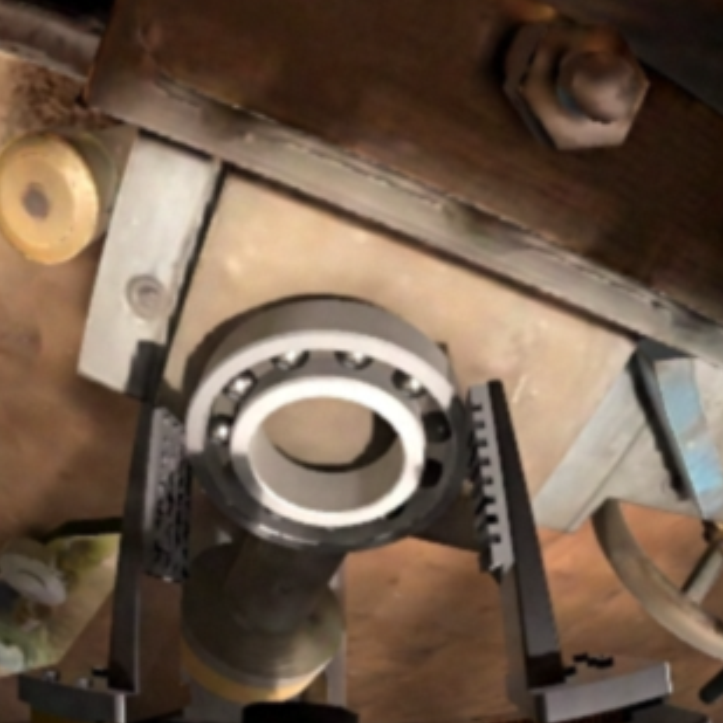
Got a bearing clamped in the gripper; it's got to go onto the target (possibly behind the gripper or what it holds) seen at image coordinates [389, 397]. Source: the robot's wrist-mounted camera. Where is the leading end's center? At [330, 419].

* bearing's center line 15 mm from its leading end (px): [327, 456]
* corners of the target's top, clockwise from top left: [237, 140], [655, 319], [491, 557], [141, 450]
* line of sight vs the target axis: 33°
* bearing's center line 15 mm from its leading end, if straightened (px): [327, 455]
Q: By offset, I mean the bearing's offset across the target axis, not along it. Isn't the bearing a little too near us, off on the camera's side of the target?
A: No
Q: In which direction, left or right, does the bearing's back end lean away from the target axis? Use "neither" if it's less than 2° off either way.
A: neither
